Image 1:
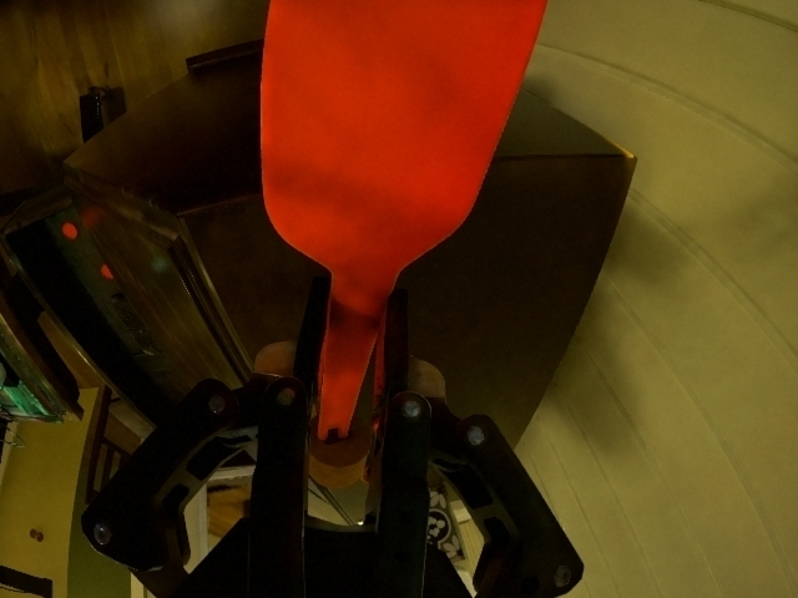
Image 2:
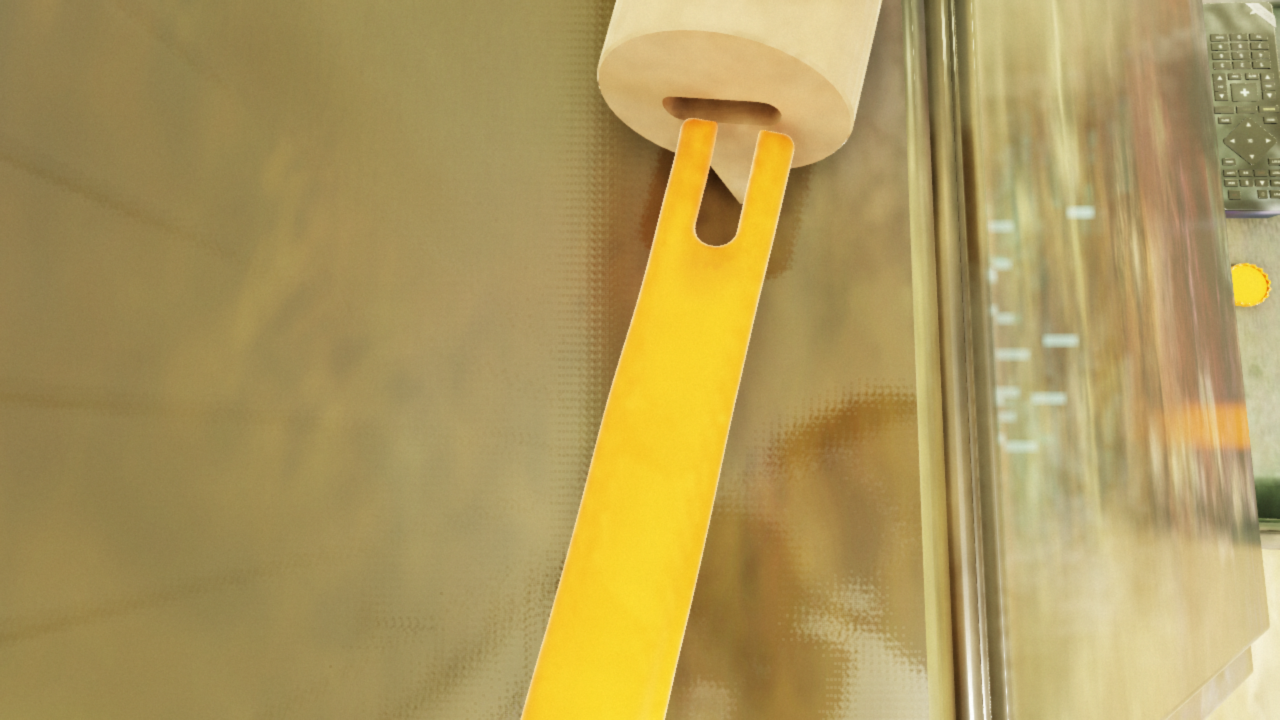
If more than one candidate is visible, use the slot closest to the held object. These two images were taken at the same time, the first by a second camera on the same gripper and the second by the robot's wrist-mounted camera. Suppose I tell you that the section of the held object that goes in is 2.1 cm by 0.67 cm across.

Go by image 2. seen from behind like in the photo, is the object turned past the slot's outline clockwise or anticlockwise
clockwise

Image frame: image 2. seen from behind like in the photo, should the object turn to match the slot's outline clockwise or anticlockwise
anticlockwise

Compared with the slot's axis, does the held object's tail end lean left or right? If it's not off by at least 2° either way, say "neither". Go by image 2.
neither

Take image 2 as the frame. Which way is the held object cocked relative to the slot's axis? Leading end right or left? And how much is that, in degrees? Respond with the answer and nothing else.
0°

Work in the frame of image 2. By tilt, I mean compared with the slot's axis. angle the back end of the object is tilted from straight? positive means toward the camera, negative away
+9°

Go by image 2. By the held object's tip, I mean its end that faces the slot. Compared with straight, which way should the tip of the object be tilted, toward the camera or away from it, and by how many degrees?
Toward the camera, 9°

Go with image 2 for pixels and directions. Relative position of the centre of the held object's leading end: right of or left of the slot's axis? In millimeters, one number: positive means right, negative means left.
4.1

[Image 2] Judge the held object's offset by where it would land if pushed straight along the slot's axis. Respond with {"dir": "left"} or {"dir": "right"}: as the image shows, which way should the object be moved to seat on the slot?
{"dir": "left"}

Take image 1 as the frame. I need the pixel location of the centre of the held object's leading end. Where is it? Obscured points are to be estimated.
[332, 435]

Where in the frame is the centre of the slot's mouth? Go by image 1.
[337, 436]

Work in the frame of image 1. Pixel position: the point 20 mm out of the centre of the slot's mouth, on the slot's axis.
[339, 423]

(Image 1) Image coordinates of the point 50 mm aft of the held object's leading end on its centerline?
[336, 409]

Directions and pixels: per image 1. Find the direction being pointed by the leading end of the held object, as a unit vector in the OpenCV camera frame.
[-0.21, 0.62, 0.76]

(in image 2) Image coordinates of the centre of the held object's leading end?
[739, 130]

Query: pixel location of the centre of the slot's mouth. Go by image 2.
[721, 111]

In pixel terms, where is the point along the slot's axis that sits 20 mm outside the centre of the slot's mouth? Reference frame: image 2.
[695, 213]

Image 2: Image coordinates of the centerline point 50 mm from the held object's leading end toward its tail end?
[677, 386]

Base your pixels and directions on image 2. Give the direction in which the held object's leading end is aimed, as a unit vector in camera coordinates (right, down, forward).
[0.24, -0.93, 0.28]

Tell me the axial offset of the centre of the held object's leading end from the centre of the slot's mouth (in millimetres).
2.7 mm

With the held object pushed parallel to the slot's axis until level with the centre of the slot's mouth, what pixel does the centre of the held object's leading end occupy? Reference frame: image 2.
[742, 116]

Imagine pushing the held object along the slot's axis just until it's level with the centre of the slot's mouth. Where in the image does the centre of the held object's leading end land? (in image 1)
[332, 437]
